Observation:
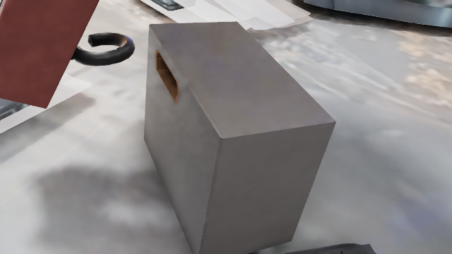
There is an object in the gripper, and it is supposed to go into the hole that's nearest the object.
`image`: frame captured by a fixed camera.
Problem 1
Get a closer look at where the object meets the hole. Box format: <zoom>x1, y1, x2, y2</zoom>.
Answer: <zoom>40, 0, 200, 160</zoom>
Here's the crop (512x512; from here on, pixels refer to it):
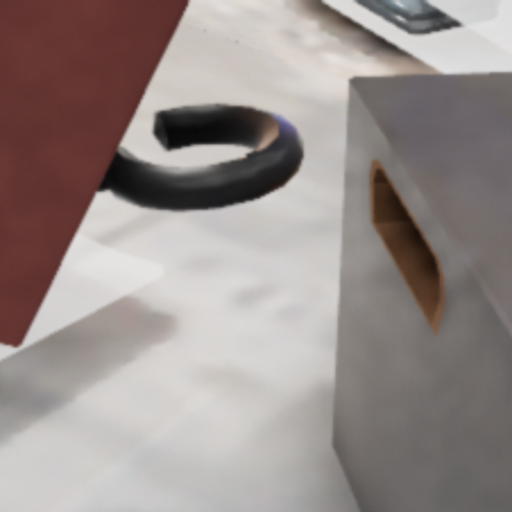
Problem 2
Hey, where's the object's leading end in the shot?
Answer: (302, 139)
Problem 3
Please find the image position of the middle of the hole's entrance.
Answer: (404, 241)
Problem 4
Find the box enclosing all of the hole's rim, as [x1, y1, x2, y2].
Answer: [373, 168, 439, 320]
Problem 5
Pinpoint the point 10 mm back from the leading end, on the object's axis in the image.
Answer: (202, 155)
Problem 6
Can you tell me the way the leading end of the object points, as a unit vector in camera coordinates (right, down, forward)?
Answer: [0.92, -0.21, 0.33]
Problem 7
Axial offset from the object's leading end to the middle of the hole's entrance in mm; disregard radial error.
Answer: 6.8 mm
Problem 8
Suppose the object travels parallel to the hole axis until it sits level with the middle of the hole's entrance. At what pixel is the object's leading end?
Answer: (368, 136)
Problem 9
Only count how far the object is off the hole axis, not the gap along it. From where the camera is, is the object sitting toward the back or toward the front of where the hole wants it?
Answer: back
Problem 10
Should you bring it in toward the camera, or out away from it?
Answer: In toward the camera
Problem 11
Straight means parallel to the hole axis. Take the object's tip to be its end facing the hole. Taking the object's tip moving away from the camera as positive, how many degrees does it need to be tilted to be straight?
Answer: 4°
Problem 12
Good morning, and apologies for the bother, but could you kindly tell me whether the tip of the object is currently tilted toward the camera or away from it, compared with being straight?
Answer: Toward
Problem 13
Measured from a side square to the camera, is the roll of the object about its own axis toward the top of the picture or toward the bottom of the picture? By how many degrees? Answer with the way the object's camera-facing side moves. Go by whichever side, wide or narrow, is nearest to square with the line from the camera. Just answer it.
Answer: 23° down
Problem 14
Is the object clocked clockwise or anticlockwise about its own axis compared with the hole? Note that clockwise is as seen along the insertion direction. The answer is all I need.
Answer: Anticlockwise
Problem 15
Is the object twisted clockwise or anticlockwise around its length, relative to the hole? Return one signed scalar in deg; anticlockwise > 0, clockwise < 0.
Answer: 5
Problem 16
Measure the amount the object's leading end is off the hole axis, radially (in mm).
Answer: 14.3
